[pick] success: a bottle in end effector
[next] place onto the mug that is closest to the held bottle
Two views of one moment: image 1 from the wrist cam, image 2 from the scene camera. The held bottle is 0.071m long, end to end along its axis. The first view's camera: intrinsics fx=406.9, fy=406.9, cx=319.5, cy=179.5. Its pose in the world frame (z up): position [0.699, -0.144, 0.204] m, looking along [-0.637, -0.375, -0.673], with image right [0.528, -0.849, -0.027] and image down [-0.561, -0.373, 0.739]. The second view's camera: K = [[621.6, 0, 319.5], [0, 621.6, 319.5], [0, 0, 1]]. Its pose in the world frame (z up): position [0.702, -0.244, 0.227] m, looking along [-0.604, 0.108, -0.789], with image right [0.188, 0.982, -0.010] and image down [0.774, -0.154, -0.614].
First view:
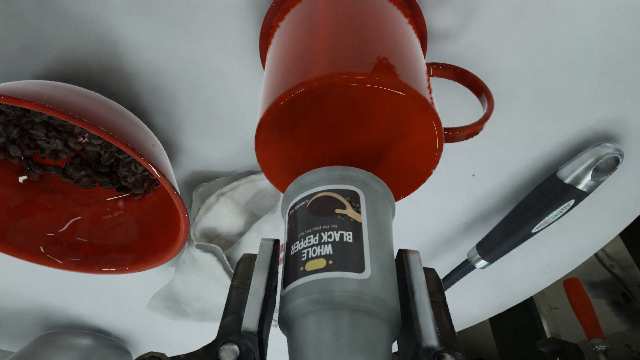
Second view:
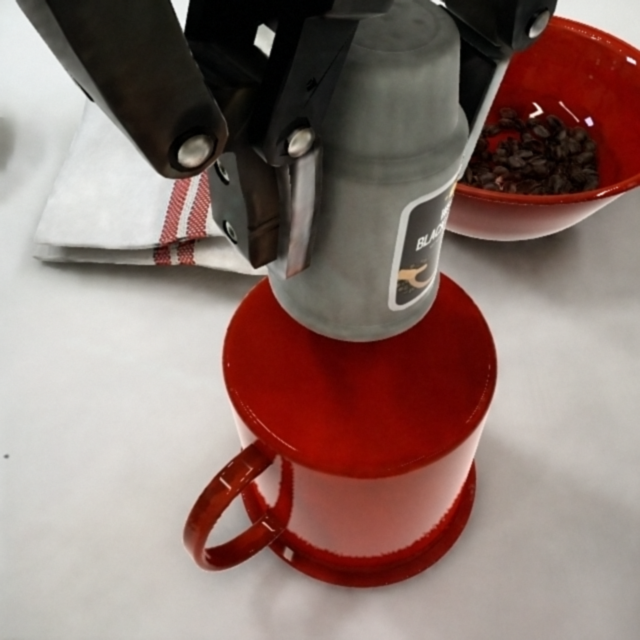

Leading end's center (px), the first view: [337, 206]
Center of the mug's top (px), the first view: [347, 157]
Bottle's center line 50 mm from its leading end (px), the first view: [339, 325]
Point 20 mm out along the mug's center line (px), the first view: [348, 194]
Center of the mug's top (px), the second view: [360, 342]
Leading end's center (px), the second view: [352, 273]
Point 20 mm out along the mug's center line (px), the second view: [363, 297]
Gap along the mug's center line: 20 mm
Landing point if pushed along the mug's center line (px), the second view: [350, 319]
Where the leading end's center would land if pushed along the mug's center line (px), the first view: [337, 170]

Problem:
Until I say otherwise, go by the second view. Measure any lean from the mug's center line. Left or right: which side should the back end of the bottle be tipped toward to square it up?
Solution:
Left

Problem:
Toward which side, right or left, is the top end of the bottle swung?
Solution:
right

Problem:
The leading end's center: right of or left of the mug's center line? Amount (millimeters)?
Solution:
Left, 3 mm

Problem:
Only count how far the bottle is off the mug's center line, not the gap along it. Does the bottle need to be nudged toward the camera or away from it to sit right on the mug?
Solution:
Toward it

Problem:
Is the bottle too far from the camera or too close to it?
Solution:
Too far from the camera, by 8 mm.

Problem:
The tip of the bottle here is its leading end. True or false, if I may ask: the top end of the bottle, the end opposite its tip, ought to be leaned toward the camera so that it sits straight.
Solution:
False

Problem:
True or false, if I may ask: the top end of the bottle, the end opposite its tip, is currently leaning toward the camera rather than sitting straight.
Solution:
True

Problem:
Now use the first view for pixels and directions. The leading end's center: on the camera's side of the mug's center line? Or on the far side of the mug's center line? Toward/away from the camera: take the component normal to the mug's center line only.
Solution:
Far side

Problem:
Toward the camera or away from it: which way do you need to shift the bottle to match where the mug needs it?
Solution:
Toward
